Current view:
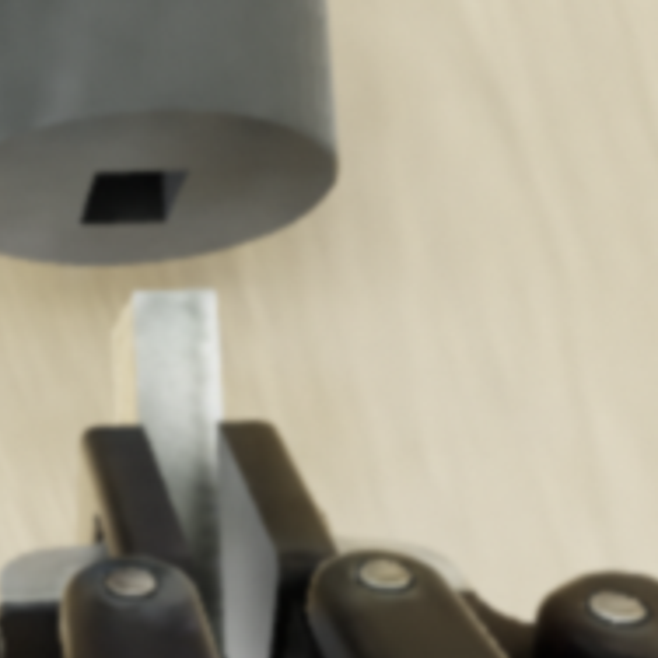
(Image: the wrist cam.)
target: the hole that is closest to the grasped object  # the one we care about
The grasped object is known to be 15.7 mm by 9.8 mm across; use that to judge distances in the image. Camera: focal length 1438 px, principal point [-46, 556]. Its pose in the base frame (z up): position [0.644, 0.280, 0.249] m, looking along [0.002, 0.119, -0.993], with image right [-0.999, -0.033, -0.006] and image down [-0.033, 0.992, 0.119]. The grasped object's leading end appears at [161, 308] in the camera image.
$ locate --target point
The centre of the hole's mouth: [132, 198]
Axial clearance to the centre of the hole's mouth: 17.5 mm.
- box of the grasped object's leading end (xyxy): [111, 286, 216, 328]
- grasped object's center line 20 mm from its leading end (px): [169, 468]
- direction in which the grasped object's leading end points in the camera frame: [-0.02, -0.99, 0.15]
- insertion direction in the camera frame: [-0.03, -0.99, 0.14]
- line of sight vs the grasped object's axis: 72°
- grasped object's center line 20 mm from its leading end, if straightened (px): [170, 469]
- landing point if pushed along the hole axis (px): [154, 171]

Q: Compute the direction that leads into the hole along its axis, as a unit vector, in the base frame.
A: [0.06, -0.96, -0.26]

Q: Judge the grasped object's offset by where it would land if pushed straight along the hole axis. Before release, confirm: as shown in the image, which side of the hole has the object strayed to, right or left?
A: Right

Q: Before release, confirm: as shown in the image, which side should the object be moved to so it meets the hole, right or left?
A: Left

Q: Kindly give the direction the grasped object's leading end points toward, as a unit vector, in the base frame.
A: [0.06, -0.96, -0.26]

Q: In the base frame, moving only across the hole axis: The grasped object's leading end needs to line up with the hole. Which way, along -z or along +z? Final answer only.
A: -z

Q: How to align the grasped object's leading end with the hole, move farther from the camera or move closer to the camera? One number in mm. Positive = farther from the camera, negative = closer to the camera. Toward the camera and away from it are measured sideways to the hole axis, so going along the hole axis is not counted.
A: 7.9

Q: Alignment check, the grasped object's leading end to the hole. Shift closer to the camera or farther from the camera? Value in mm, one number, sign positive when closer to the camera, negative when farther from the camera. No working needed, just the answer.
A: -7.9

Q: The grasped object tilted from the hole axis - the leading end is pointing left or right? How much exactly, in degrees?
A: 0°
